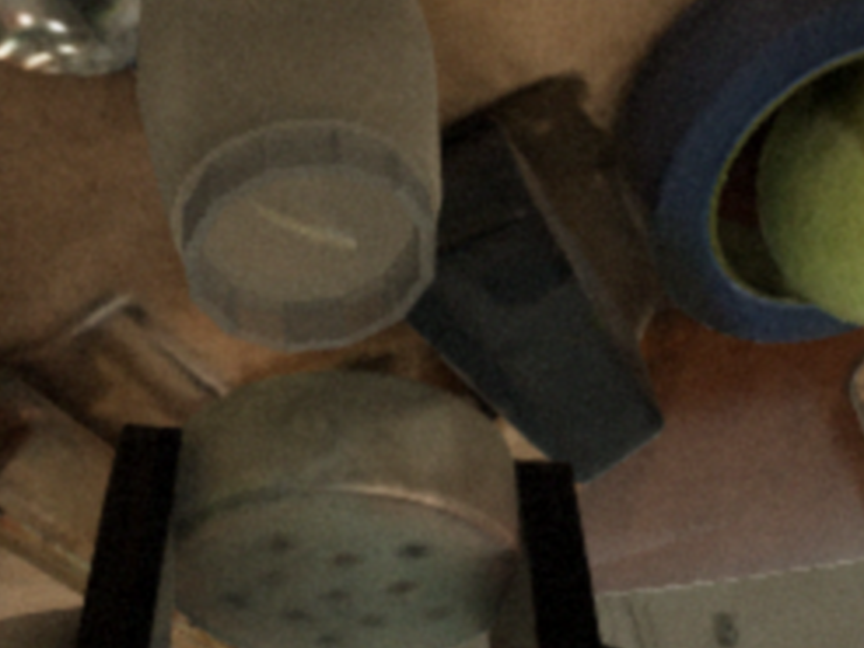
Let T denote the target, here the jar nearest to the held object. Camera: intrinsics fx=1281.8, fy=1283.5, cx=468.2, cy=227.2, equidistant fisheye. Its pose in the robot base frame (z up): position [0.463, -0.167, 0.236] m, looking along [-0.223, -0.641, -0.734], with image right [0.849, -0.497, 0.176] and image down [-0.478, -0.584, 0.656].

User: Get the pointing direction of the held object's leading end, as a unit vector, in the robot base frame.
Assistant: [0.12, -0.05, -0.99]
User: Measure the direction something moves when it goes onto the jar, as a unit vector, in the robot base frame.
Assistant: [0.00, 0.00, -1.00]
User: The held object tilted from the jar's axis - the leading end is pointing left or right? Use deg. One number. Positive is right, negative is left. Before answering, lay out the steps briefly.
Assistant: Leading end at (340, 475)
10 mm back along its center line: (339, 546)
If it were straight, that would be at (350, 544)
The difference has a component of 11.5 px left
At about 8.88 px/mm, that's 11.5 / 8.88 = 1.3 mm
Its tail end leans asin(1.3 / 10) = 7° that way, so its leading end points right
Answer: 7
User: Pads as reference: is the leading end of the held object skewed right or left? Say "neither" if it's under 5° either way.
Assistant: neither
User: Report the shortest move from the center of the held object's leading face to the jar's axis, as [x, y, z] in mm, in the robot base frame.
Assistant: [-0.2, 0.0, 0.0]
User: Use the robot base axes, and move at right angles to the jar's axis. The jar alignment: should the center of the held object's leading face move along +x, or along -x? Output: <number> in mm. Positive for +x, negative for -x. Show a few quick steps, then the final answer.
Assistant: Move right ≈ -0.1 mm, along [0.87, -0.50, 0.00]
Move to the far side ≈ 0.1 mm, along [-0.50, -0.87, 0.00]
x: -0.1 × 0.87 + 0.1 × -0.5 = -0.1 mm
Answer: -0.1
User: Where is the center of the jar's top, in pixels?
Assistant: (311, 264)
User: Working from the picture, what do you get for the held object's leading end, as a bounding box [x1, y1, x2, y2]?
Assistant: [166, 364, 515, 566]
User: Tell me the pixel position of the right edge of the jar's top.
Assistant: (438, 248)
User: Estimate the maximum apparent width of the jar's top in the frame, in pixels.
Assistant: 253
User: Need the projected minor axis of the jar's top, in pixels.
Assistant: 187
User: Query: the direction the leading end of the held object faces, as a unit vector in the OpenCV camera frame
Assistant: [-0.05, -0.68, 0.73]
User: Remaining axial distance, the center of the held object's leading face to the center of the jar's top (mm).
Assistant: 36.5 mm
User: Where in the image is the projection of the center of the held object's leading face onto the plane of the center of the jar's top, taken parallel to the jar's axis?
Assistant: (312, 264)
